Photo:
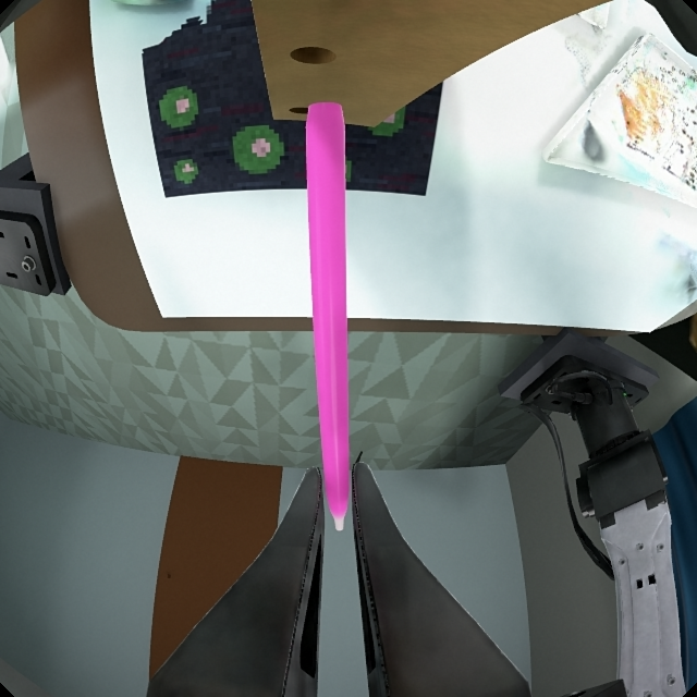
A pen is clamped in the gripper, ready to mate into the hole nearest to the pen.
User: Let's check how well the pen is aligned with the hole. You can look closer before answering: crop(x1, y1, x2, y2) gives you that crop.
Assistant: crop(200, 0, 460, 260)
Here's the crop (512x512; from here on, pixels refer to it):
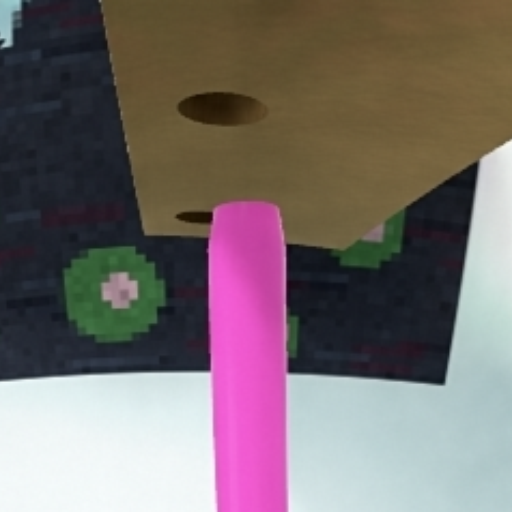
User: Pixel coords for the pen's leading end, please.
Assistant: (246, 209)
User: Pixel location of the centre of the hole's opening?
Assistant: (222, 109)
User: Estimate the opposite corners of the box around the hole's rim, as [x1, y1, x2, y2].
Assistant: [177, 92, 269, 125]
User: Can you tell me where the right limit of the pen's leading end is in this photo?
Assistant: (280, 208)
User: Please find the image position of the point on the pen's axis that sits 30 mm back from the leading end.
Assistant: (252, 505)
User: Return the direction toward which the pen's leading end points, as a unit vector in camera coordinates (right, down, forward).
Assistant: [-0.01, -0.89, -0.46]
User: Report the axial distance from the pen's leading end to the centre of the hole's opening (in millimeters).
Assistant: 11.1 mm
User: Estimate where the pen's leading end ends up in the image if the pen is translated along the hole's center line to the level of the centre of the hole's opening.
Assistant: (255, 110)
